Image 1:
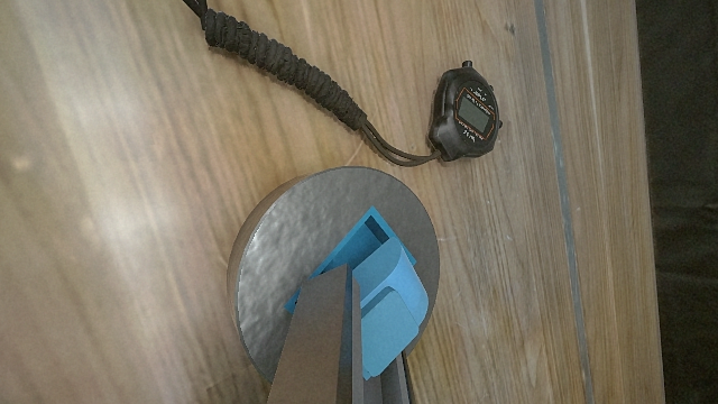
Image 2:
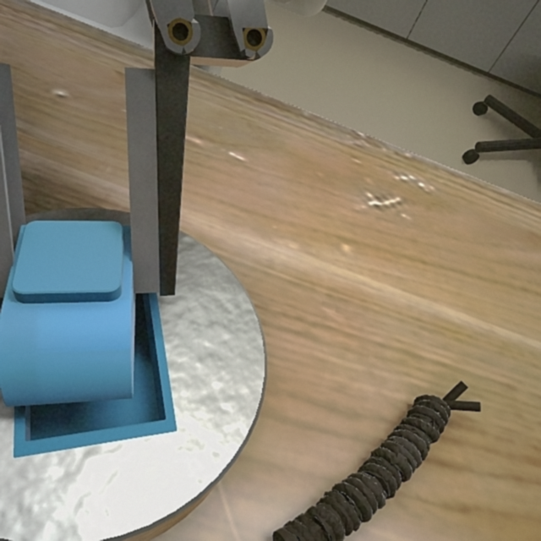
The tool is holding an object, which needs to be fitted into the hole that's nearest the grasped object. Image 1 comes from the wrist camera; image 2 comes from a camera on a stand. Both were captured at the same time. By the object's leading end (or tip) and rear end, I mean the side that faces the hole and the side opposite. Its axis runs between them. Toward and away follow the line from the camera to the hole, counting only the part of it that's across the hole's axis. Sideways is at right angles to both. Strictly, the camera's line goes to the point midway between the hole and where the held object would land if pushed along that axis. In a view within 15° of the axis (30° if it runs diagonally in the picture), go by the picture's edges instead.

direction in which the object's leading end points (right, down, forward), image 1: [-0.48, -0.16, 0.86]
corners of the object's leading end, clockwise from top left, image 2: (33, 268), (136, 267), (133, 398), (5, 407)
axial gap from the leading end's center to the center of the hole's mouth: 7.1 mm
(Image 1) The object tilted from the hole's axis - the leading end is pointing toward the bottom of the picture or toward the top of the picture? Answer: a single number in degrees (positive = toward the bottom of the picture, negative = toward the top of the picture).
-9
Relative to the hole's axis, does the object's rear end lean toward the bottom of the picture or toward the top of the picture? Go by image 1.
down
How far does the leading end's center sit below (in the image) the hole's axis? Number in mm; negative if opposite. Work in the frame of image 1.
3.0
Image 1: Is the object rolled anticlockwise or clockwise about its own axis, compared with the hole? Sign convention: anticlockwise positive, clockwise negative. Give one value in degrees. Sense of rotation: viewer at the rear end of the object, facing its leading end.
-7
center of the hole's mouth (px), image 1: (359, 281)
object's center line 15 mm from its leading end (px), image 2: (72, 296)
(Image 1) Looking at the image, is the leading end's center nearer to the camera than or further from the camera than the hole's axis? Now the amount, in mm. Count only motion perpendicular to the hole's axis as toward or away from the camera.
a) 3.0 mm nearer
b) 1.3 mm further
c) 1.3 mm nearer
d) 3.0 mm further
d
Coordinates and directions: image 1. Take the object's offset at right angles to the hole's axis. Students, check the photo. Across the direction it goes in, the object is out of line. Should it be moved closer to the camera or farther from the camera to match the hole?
Closer
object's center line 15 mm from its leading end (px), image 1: (387, 309)
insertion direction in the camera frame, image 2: [-0.27, 0.56, 0.78]
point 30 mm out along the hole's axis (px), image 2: (92, 292)
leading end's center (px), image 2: (79, 328)
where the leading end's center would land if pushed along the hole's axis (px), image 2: (79, 339)
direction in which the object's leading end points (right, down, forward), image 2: [-0.16, 0.66, 0.73]
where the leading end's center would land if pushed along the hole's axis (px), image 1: (361, 289)
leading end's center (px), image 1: (369, 293)
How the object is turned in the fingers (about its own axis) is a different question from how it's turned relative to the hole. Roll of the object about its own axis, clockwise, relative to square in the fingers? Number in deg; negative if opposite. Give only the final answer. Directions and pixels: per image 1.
1
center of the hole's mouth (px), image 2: (93, 344)
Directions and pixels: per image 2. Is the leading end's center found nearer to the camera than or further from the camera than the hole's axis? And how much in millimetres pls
1.9 mm further
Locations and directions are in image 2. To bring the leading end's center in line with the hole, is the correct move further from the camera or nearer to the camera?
nearer
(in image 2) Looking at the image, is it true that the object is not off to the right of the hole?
Yes
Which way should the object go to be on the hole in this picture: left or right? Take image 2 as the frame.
right
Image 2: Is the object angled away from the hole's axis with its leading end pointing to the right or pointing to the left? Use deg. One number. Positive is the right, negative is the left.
5
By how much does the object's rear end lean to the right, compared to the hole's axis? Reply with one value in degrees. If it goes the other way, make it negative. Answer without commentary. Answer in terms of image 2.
-5
